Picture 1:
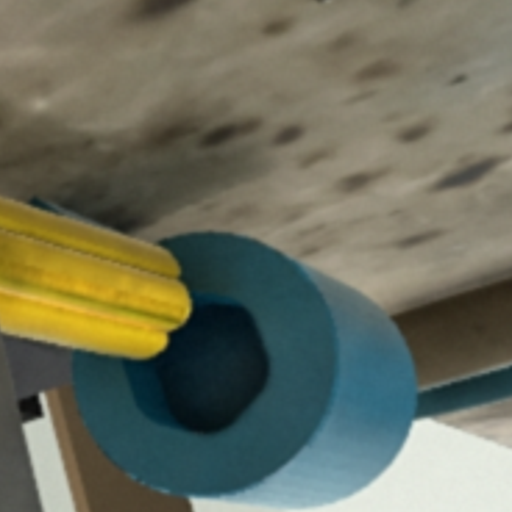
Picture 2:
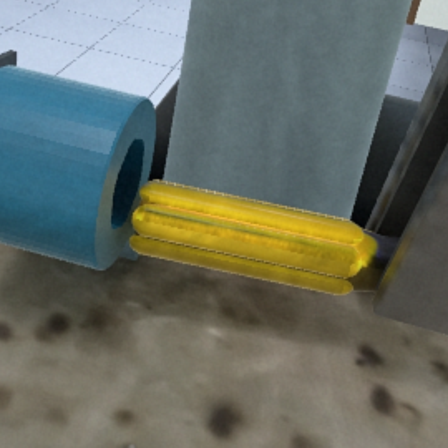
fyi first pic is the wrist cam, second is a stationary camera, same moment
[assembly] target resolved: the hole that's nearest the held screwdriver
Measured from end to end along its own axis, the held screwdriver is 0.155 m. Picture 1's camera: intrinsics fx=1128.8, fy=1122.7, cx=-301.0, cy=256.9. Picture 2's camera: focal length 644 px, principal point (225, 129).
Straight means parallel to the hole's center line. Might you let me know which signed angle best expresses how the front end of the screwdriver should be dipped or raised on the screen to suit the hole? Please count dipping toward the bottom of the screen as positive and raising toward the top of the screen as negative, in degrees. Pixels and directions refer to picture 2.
-2°
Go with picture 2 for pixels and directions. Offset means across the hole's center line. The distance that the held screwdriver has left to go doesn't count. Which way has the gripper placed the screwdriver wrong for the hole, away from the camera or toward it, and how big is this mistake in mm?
Away from the camera, 8.6 mm.
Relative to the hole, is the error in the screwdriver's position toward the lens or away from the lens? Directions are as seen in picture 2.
Away from the lens
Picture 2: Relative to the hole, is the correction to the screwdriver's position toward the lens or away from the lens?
Toward the lens
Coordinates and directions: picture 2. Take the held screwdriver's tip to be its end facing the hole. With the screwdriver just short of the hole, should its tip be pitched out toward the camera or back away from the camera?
Back away from the camera
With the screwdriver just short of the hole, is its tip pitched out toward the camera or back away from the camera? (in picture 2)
Out toward the camera
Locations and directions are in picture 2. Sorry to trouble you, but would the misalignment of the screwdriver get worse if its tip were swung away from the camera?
No
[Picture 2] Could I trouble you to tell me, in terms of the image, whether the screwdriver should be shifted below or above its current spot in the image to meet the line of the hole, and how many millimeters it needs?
Above, 5.8 mm
